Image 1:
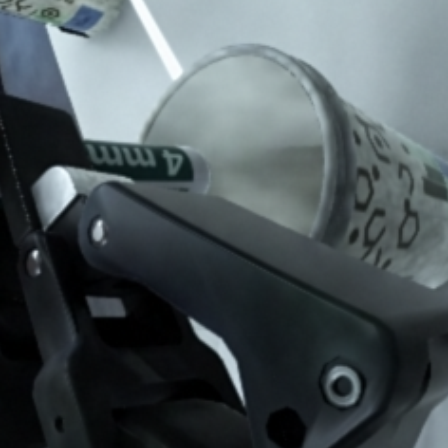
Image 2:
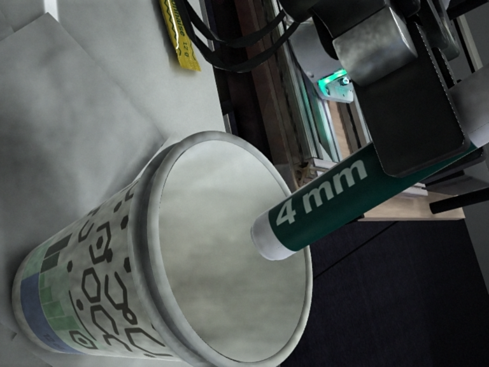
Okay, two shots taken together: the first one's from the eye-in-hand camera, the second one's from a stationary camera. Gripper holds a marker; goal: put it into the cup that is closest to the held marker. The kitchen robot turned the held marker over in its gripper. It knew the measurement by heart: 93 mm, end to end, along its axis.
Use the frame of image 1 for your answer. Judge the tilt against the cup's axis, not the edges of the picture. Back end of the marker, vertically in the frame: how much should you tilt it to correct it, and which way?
8°, up
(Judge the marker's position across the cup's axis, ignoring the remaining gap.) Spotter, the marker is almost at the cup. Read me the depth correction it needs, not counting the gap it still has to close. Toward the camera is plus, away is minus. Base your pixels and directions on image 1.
+0.8 mm
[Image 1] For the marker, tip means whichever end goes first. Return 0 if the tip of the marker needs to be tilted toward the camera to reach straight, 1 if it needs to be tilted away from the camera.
0
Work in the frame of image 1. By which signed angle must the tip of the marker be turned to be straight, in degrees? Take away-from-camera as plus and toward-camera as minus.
-11°
